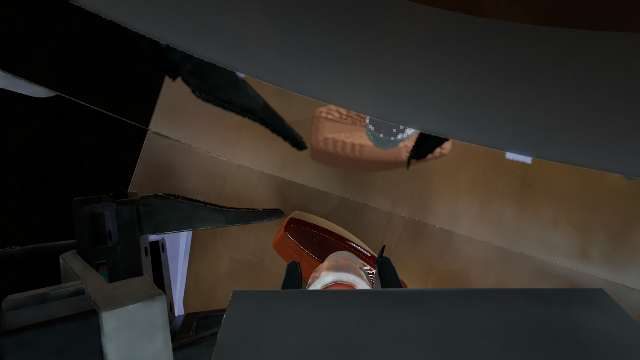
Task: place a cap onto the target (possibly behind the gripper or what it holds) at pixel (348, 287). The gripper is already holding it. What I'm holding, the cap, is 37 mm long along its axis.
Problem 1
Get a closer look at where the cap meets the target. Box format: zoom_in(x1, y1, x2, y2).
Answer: zoom_in(270, 240, 380, 350)
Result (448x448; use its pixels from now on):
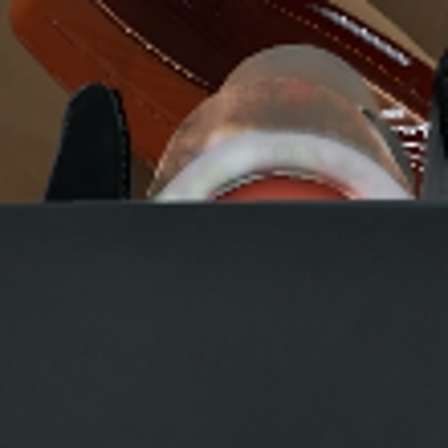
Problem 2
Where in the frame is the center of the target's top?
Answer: (319, 193)
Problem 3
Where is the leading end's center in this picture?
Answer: (277, 202)
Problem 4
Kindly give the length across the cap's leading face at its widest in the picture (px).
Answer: 253 px
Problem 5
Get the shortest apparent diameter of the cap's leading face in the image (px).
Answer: 246 px
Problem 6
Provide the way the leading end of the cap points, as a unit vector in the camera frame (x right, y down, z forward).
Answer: [0.03, 0.09, 1.00]
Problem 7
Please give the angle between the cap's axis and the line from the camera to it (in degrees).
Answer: 10°
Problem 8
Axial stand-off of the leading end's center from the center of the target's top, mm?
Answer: Unclear when looking along the axis: about 0 to 5 mm. A look from the side would help.
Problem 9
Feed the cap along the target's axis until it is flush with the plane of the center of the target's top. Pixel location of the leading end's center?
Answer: (275, 196)
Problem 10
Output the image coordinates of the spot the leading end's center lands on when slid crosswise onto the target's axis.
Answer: (322, 200)
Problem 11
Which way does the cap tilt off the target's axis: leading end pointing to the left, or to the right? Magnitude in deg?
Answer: Right, 3°
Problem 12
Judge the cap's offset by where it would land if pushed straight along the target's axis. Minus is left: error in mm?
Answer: -4.1 mm
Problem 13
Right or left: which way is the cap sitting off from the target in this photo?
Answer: left
